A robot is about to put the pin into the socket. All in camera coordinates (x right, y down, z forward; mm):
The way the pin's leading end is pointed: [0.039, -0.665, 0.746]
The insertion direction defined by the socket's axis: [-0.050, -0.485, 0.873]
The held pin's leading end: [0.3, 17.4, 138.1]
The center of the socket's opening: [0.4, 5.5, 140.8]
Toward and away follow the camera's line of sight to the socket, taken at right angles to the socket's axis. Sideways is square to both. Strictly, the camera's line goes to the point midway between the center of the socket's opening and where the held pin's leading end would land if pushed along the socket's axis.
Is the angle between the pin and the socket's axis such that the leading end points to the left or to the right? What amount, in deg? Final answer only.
6° right

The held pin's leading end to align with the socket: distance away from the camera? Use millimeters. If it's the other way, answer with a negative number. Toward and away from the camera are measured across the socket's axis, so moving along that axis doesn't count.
-9.1

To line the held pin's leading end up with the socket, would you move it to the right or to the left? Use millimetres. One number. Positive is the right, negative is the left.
1.2

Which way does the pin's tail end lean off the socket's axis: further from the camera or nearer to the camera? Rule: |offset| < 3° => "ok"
Further
